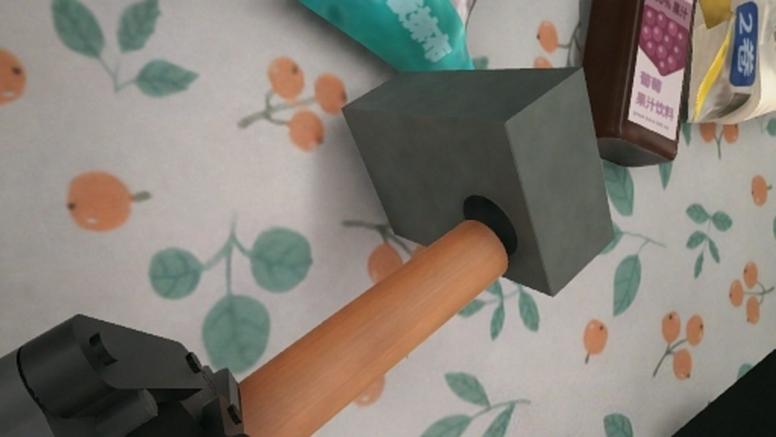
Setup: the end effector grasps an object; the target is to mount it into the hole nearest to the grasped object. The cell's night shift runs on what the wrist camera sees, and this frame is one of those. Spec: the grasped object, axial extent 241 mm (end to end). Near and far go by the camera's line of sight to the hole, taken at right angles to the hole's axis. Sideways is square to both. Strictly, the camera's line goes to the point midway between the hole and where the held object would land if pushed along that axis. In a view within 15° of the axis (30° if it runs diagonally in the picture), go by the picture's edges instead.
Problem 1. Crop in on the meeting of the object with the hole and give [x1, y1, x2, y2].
[280, 137, 580, 437]
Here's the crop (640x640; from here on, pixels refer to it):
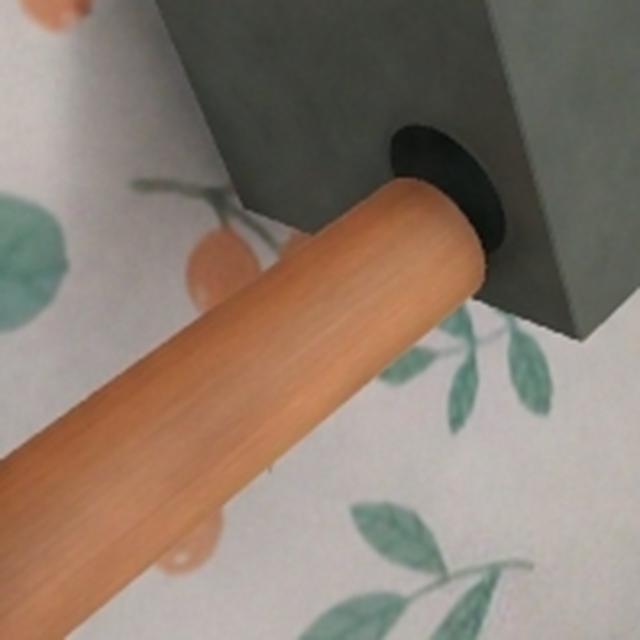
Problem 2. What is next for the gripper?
Move the object 5.0 mm up in the image and 8.7 mm closer to the camera. Then push it straight in.
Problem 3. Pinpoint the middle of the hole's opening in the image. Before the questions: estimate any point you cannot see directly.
(446, 190)
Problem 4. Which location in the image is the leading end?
(435, 234)
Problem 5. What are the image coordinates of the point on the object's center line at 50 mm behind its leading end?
(235, 389)
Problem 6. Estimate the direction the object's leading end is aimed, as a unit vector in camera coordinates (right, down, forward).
[0.76, -0.50, 0.42]
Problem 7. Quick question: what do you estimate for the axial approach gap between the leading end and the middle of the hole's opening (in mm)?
2.8 mm
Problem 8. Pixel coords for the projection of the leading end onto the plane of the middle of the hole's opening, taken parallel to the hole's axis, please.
(445, 226)
